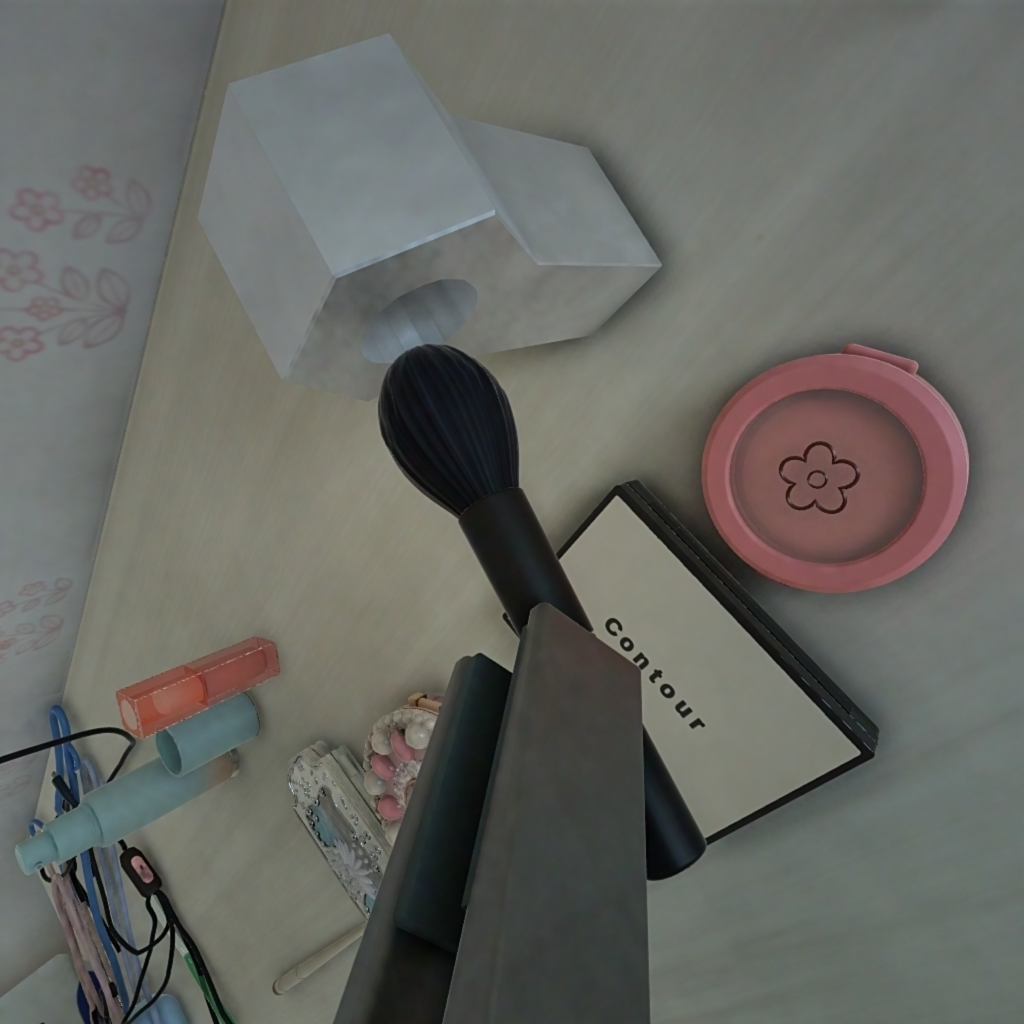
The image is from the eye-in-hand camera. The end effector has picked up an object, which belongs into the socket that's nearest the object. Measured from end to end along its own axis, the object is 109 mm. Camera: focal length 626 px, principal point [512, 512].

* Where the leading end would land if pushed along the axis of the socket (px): [402, 339]
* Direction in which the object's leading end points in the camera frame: [-0.45, -0.85, 0.28]
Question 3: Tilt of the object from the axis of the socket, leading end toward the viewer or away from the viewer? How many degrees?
Away, 8°
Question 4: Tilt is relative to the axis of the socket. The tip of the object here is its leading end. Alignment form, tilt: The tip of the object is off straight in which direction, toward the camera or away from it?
The tip is off straight by 8° away from the camera.
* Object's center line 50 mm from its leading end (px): [517, 558]
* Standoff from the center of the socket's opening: 4.9 mm
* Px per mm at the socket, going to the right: 4.7
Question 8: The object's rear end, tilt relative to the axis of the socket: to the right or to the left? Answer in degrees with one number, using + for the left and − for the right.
+1
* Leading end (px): [413, 357]
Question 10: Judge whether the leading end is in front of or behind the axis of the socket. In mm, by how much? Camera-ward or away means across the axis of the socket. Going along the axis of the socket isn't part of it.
Behind, 2.2 mm
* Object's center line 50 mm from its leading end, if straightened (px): [525, 559]
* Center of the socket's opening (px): [420, 323]
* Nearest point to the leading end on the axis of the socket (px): [431, 342]
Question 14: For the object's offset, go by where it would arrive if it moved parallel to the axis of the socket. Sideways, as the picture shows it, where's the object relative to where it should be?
Too far left
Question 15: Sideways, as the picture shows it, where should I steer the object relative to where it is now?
Further right
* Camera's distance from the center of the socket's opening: 14.2 cm
